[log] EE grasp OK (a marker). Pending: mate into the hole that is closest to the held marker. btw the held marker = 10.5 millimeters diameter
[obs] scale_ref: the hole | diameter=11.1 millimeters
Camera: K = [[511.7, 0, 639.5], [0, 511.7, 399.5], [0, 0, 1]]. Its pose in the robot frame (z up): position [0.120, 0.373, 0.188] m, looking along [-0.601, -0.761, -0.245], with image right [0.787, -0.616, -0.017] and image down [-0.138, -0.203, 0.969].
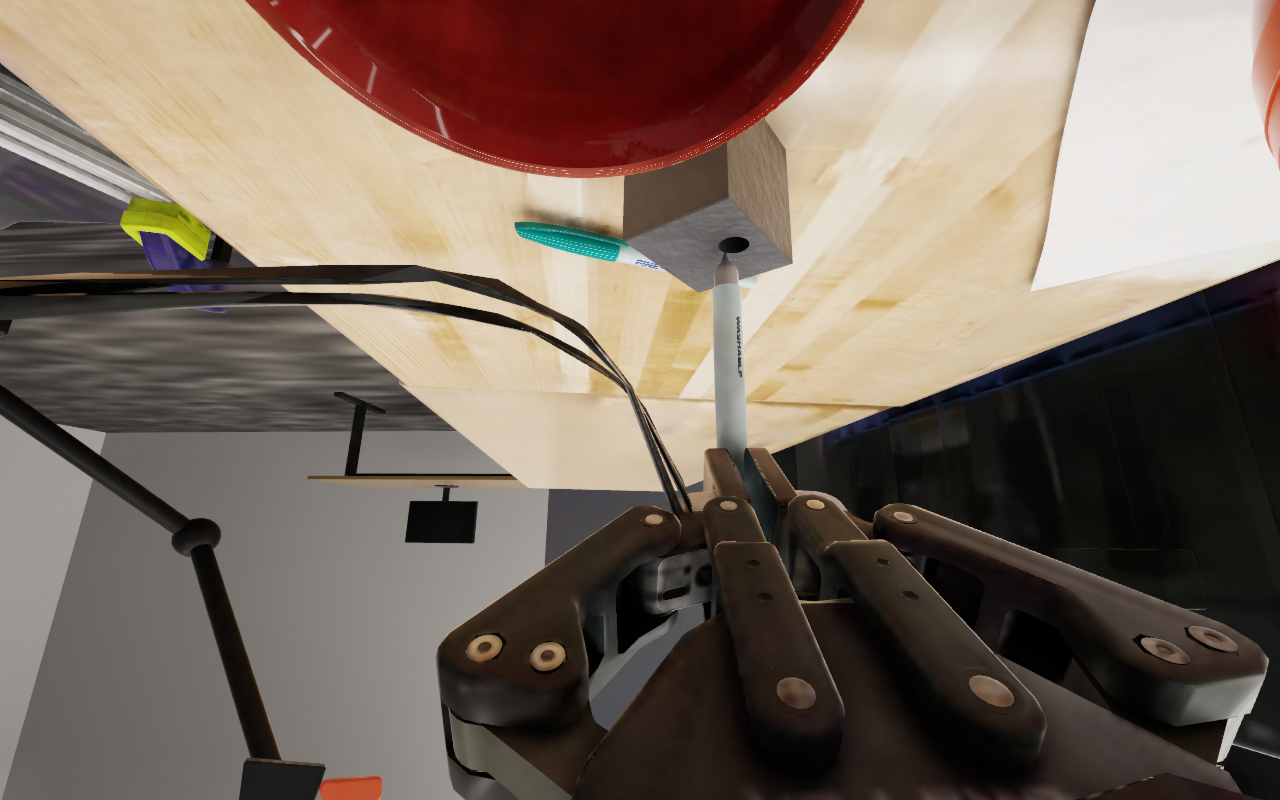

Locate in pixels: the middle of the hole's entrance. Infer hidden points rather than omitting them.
(733,245)
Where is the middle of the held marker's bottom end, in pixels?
(725,252)
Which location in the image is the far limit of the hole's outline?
(733,253)
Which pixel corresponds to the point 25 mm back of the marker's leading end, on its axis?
(727,316)
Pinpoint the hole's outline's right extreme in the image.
(749,244)
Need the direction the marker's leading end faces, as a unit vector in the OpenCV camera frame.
[0.01, -0.97, 0.23]
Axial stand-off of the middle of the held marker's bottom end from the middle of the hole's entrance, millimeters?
1.6 mm
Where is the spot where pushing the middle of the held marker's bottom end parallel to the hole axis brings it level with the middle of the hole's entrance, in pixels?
(725,248)
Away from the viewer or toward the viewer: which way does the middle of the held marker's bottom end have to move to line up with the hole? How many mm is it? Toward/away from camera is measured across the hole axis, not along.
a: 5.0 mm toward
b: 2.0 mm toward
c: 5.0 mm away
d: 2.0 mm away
b
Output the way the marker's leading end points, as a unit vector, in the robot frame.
[0.00, 0.01, -1.00]
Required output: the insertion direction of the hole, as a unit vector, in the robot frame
[0.00, 0.00, -1.00]
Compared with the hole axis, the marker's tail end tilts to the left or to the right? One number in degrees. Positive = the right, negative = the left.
+0.4
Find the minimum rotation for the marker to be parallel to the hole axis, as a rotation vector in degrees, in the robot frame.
[-1, 0, 0]
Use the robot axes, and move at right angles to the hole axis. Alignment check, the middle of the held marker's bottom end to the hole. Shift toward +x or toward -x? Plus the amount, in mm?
3.7 mm +x
